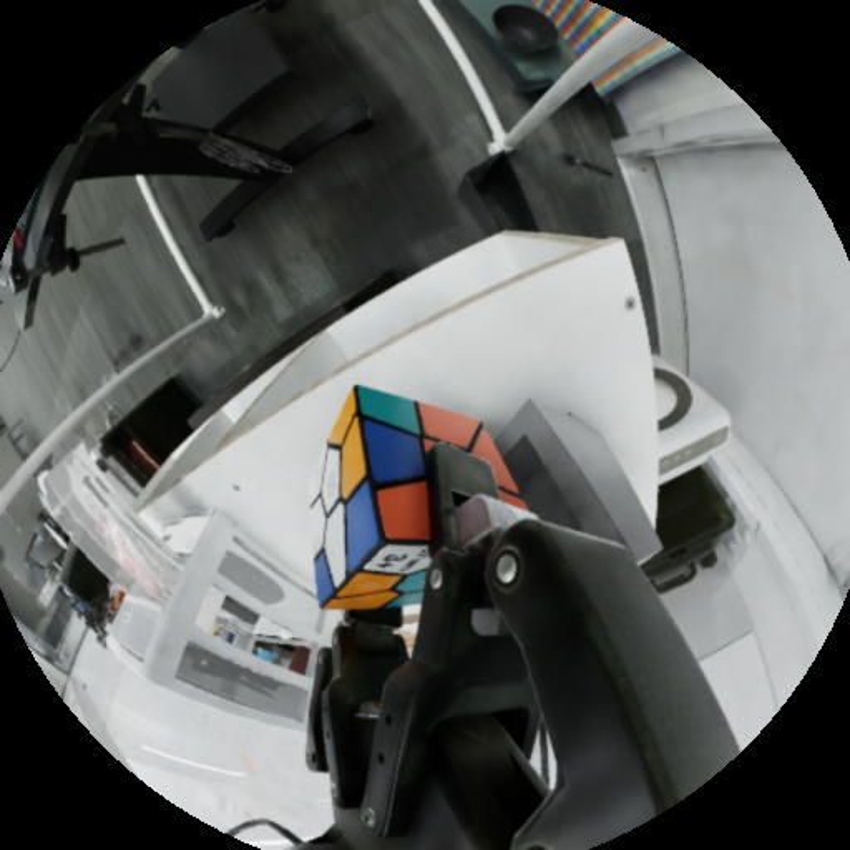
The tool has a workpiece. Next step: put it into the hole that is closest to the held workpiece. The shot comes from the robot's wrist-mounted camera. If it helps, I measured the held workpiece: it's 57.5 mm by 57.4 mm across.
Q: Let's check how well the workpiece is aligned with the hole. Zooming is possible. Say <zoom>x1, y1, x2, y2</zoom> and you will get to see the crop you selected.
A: <zoom>240, 280, 710, 750</zoom>
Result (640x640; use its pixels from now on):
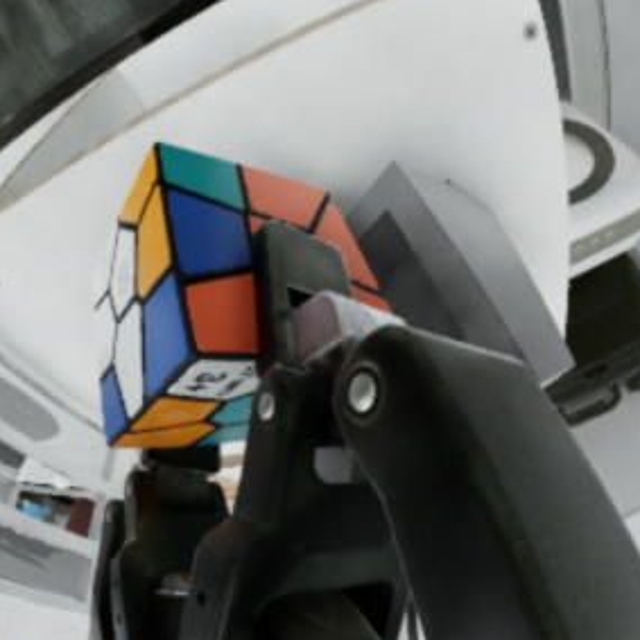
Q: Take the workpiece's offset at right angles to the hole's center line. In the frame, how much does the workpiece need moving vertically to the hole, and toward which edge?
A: 6 mm, toward the bottom edge
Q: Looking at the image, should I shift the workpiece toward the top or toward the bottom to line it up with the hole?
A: Shift it toward the bottom of the image.
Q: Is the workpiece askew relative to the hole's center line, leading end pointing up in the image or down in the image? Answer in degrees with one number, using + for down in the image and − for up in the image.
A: 0
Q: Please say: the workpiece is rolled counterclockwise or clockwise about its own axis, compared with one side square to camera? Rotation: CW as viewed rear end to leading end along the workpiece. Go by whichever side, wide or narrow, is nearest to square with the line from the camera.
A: Counterclockwise
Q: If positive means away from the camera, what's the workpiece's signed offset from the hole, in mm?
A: +3 mm
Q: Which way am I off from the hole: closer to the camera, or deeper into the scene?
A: Deeper into the scene.
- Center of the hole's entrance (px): (367, 337)
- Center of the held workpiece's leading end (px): (307, 317)
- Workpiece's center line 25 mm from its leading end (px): (238, 313)
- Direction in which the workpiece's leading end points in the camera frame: [0.83, 0.21, 0.52]
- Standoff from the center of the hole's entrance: 24 mm
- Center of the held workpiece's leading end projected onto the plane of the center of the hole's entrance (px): (360, 319)
